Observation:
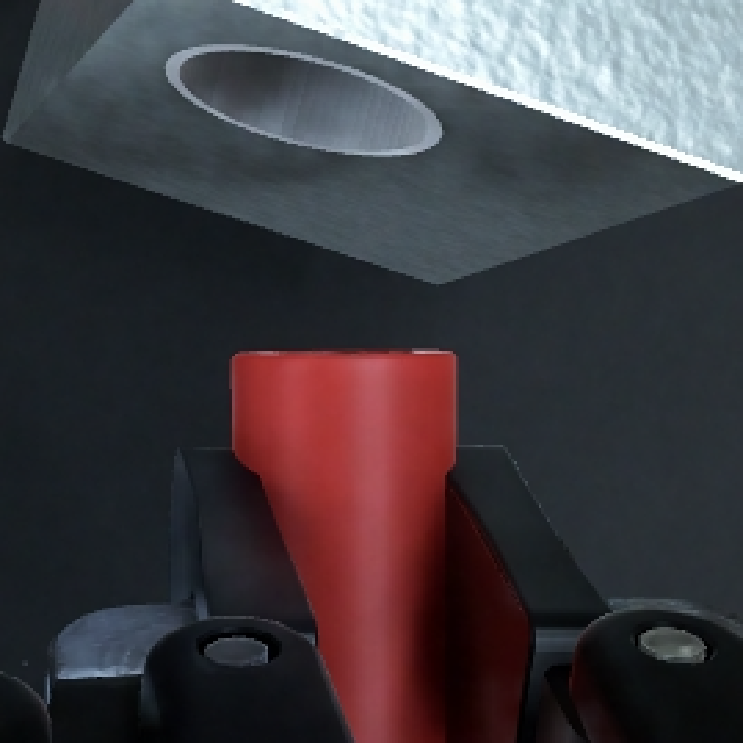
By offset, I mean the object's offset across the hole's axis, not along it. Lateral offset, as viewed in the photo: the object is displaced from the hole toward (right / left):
Right
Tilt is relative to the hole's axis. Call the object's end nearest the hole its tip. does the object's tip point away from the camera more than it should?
no
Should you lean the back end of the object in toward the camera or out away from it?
toward
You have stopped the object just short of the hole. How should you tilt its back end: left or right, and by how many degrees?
Left, 15°
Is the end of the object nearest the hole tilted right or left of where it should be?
left
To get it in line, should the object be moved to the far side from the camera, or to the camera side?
To the far side from the camera, 6.5 mm.
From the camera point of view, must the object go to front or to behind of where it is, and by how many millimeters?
To behind, 6.5 mm
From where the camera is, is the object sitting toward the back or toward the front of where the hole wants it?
front
